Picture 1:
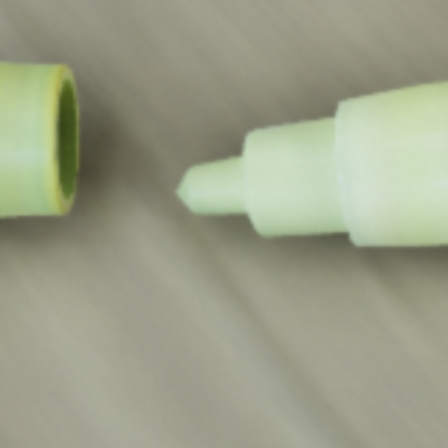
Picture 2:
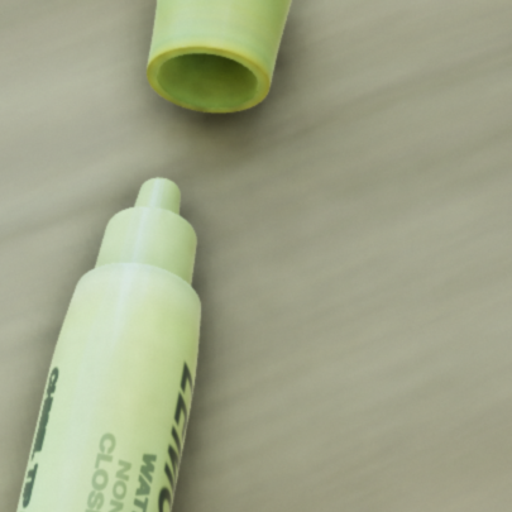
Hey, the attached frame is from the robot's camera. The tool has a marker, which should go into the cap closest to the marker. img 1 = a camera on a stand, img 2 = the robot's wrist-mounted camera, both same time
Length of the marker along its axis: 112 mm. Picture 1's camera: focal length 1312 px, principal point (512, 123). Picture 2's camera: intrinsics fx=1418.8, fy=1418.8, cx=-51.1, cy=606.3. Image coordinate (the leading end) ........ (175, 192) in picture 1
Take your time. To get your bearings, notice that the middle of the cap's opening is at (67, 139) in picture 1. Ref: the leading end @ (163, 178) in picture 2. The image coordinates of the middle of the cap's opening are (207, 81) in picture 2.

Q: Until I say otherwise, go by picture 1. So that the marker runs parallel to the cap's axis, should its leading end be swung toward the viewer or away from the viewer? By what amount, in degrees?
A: 12° toward

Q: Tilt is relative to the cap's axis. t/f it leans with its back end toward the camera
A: true

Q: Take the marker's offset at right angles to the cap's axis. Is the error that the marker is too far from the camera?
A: Yes

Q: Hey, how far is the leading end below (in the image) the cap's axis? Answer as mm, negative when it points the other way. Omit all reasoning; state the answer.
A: 6

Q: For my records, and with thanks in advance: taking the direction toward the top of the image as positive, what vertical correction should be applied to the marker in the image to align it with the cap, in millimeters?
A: +6 mm

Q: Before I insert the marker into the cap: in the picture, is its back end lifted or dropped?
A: Lifted

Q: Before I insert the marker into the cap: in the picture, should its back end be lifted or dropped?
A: Dropped
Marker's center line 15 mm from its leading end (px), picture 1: (311, 177)
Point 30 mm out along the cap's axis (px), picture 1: (356, 138)
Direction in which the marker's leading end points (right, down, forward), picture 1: [-0.99, 0.11, 0.03]
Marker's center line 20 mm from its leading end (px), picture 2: (136, 306)
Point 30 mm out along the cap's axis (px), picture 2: (163, 304)
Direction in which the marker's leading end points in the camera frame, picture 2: [0.22, -0.91, 0.36]
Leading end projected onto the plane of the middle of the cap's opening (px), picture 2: (178, 103)
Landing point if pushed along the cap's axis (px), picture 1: (73, 193)
